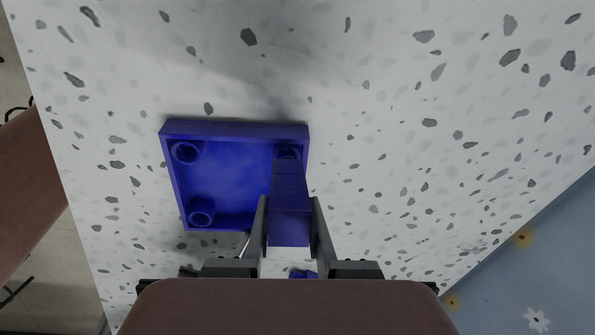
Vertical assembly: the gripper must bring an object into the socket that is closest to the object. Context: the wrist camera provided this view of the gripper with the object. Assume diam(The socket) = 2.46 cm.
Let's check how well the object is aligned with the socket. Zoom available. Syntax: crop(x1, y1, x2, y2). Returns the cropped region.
crop(250, 110, 370, 230)
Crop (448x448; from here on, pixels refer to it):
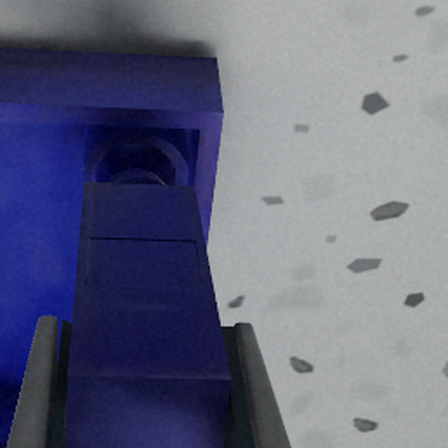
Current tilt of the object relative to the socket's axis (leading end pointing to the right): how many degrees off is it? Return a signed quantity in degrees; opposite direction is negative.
-1
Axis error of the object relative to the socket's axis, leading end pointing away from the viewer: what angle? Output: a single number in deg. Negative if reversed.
+17
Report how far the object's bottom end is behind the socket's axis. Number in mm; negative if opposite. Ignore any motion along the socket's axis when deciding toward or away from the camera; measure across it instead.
-2.2
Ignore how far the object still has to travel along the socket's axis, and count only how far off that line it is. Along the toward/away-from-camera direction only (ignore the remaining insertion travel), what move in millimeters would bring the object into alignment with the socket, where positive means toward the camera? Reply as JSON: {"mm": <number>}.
{"mm": -2.2}
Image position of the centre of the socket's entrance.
[135, 177]
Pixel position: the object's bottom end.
[135, 200]
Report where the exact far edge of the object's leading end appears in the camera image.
[135, 232]
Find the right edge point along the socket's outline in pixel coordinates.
[176, 176]
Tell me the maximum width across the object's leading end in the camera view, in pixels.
69 px
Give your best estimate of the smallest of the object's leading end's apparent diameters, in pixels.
64 px
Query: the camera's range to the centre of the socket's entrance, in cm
32.4 cm
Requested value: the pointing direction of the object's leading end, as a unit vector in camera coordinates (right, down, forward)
[-0.05, -0.38, 0.92]
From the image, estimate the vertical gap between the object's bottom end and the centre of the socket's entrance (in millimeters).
14.4 mm
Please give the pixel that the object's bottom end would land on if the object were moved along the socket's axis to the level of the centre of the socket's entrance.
[135, 171]
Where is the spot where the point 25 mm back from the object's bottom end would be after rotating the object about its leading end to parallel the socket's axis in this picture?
[136, 256]
